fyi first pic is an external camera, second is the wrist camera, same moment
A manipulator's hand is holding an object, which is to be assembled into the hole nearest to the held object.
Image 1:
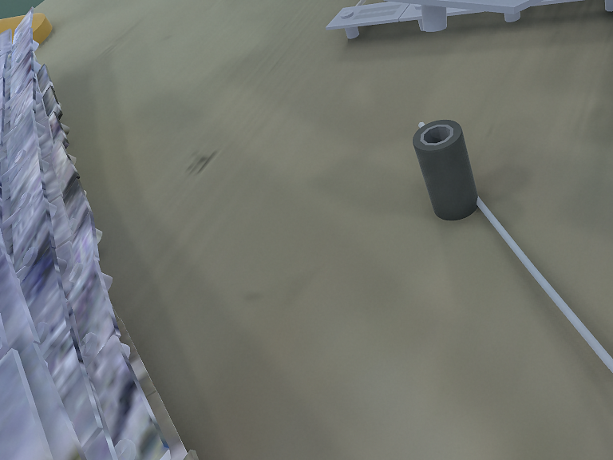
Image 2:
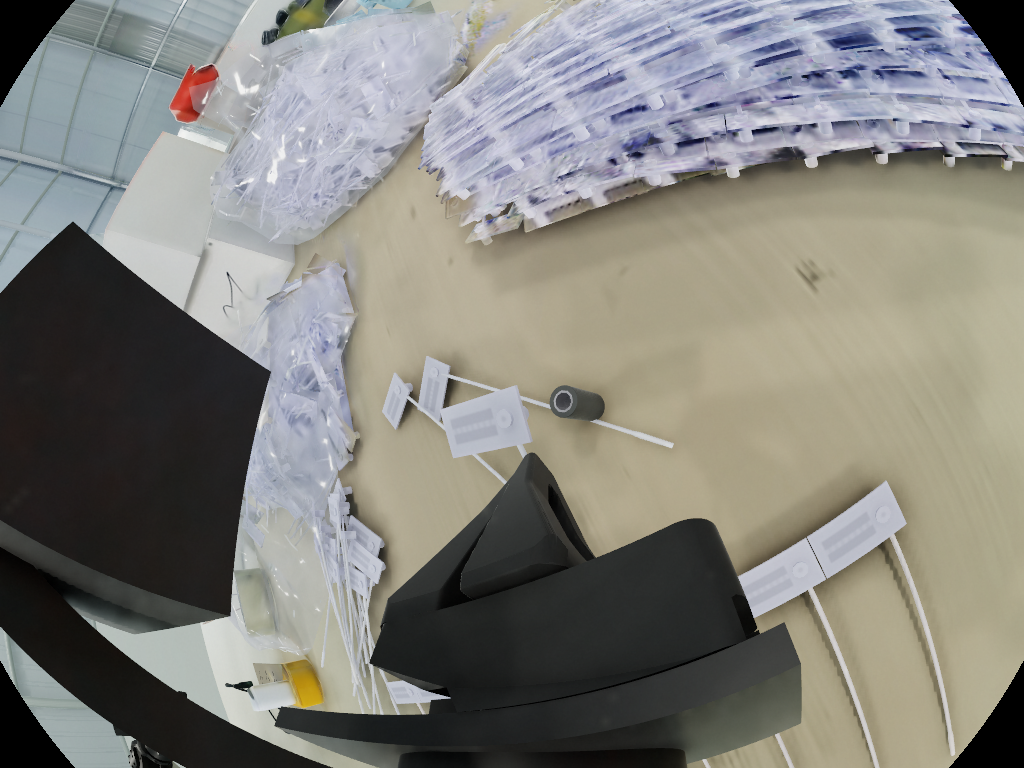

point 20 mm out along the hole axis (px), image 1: [420, 75]
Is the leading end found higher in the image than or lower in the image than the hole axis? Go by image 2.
lower
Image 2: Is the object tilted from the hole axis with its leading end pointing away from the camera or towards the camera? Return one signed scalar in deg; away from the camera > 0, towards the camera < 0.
5
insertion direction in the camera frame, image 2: [0.61, 0.14, 0.78]
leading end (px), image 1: [434, 28]
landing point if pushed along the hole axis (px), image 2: [562, 418]
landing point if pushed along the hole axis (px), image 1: [457, 120]
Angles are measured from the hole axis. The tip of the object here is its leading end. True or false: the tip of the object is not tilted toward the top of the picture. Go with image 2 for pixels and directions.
False
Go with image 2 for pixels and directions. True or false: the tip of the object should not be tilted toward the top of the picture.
True
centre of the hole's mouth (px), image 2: [563, 401]
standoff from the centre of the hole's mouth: 29.8 mm
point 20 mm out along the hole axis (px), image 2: [537, 396]
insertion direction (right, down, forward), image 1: [0.35, 0.69, 0.63]
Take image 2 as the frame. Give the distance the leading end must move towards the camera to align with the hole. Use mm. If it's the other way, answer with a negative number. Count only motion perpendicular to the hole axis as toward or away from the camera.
-1.3
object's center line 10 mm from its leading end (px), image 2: [506, 418]
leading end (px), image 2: [522, 413]
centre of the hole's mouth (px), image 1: [436, 134]
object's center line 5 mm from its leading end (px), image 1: [433, 8]
